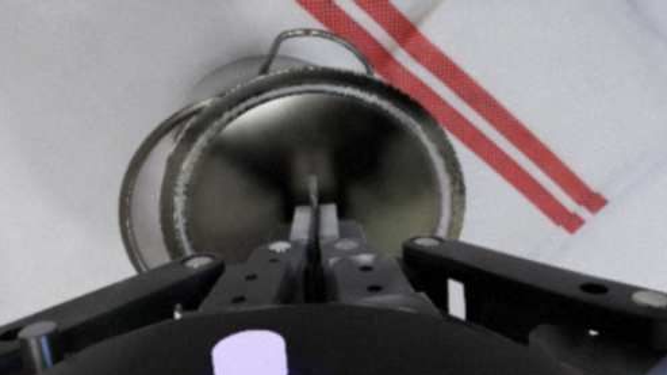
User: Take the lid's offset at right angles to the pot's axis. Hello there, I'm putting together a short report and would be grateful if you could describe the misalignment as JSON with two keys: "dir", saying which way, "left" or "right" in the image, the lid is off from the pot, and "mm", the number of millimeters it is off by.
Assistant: {"dir": "right", "mm": 16}
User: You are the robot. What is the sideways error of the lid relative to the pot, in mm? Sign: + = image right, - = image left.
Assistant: +16 mm
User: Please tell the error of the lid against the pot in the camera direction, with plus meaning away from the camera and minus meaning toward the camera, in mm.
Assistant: -7 mm
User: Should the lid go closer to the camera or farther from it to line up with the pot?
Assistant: Farther
